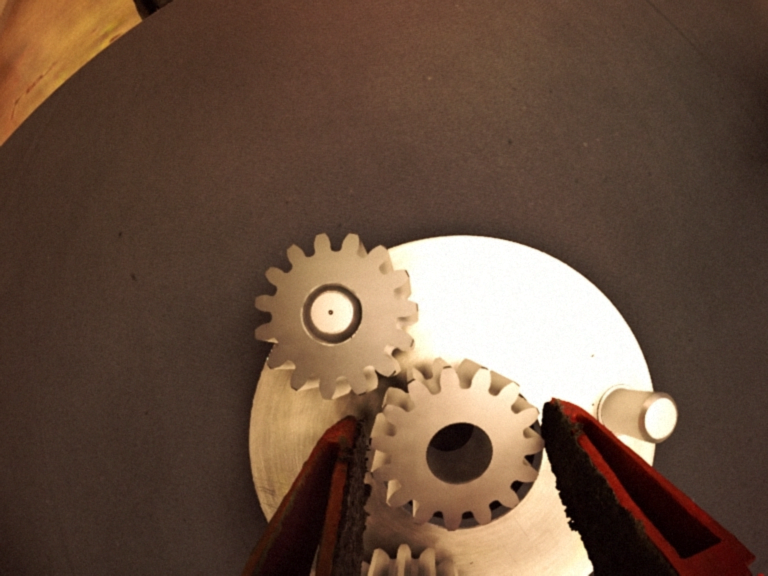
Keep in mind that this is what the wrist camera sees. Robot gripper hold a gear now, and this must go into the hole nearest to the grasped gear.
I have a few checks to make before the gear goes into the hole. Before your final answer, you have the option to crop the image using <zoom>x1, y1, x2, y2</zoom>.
<zoom>290, 176, 690, 576</zoom>
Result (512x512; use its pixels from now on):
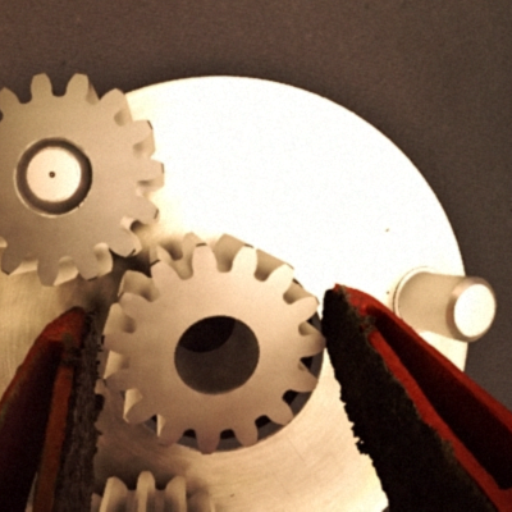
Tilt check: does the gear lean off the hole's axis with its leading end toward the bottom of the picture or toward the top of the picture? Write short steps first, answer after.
Leading end at [202, 321]
20 mm back along its center line: [213, 347]
If it were straight, that would be at [209, 338]
The difference has a component of 9.5 px toward the bottom of the picture
At about 5.01 px/mm, that's 9.5 / 5.01 = 1.9 mm
Its tail end leans asin(1.9 / 20) = 5° that way, so its leading end points toward the top of the picture
Answer: Up
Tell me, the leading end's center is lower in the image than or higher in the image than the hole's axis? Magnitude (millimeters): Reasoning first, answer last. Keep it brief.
Leading end at [202, 321], hole at [221, 356]
Gap along the axis ≈ 3.5 mm
Pushed straight in, it lands at [201, 319]
Its miss has a component of 37.7 px toward the top of the picture
Scale that way ≈ 4.04 px/mm
Offset = 37.7 / 4.04 = 9.3 mm
Answer: Higher, 9.3 mm
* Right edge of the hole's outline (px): [323, 349]
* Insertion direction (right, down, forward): [0.09, 0.19, 0.98]
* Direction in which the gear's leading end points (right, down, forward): [0.05, 0.09, 0.99]
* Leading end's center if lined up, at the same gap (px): [223, 359]
